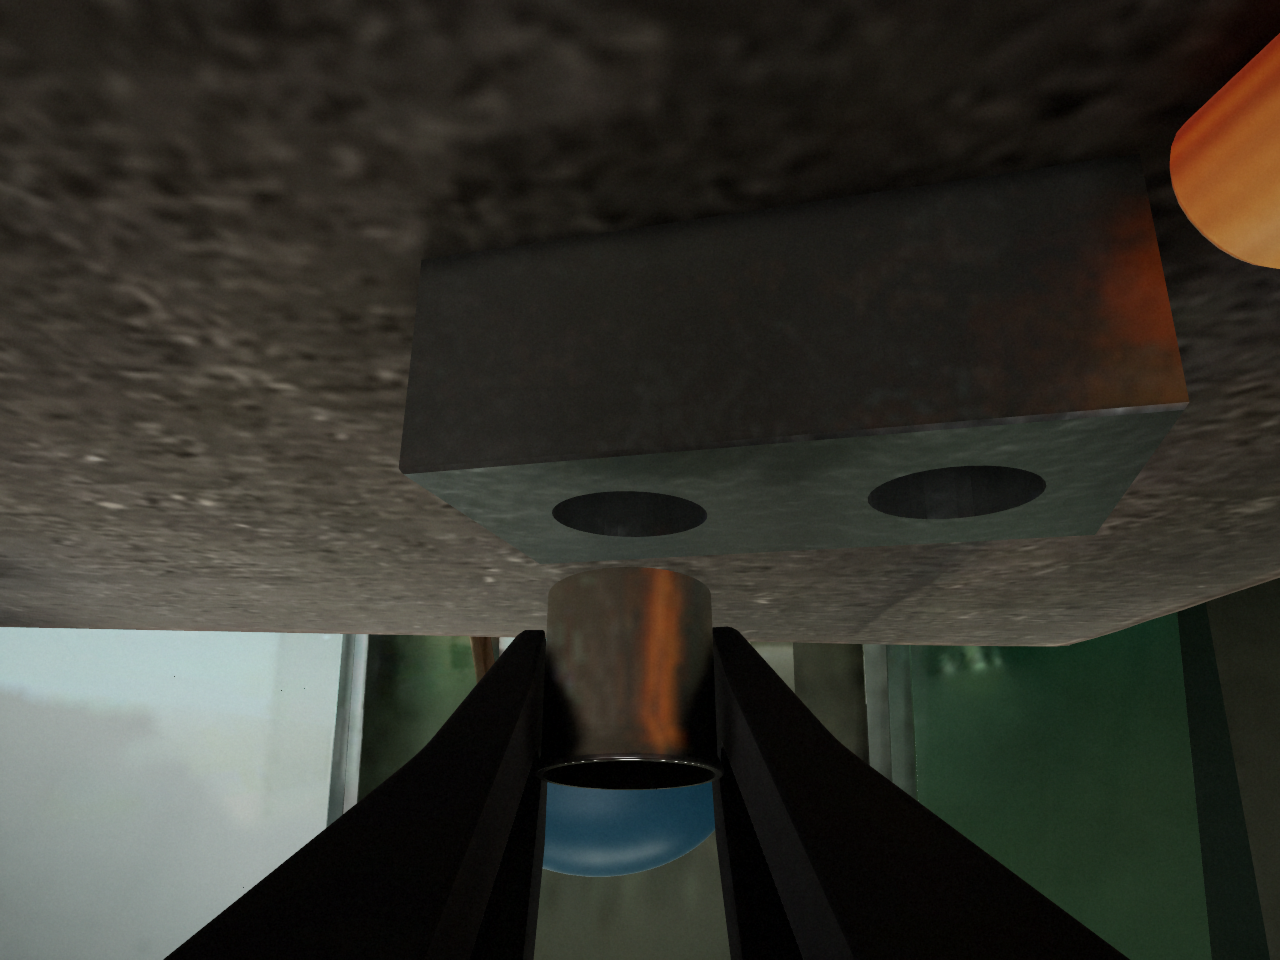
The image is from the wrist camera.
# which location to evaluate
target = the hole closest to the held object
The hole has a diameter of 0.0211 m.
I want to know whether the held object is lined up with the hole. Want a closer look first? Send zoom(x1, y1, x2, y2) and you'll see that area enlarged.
zoom(220, 300, 880, 960)
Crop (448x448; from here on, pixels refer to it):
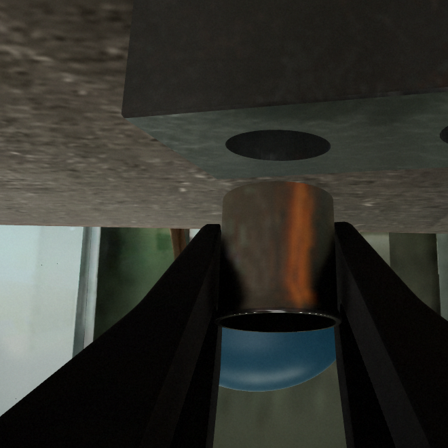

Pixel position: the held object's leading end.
(278, 201)

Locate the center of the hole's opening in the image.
(278, 146)

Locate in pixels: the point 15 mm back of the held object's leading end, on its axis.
(277, 288)

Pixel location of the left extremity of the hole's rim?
(225, 145)

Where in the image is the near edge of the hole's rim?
(278, 129)

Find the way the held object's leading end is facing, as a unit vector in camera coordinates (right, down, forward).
[0.00, -0.89, 0.45]

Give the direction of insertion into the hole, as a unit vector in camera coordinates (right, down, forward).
[0.02, -0.94, 0.33]

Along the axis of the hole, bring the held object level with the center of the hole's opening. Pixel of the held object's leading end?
(279, 125)

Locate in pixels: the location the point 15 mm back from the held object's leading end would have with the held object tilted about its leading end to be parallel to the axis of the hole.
(276, 290)

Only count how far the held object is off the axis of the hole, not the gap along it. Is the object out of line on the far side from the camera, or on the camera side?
On the camera side, 12.9 mm.

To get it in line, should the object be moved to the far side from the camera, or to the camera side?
To the far side from the camera, 12.9 mm.

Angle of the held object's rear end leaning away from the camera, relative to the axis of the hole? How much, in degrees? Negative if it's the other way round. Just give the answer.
-8

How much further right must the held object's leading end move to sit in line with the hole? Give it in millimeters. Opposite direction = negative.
-0.2
